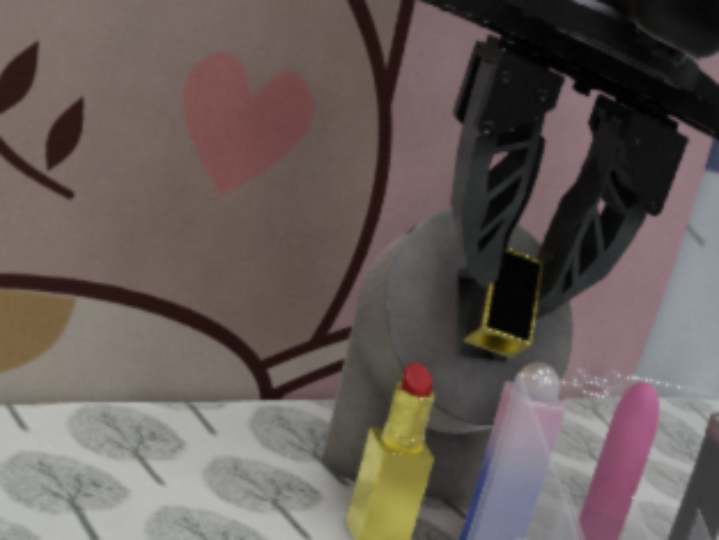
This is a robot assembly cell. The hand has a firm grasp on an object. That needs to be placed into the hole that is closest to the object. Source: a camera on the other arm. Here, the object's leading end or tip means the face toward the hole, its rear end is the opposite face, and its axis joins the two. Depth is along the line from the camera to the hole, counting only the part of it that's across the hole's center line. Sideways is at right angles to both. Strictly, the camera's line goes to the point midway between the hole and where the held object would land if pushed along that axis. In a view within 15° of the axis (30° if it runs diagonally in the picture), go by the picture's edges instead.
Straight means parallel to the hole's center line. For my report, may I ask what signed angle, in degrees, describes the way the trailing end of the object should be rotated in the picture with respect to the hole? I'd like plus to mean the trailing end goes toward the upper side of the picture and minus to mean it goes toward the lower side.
-6°

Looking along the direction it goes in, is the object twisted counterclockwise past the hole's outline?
No.
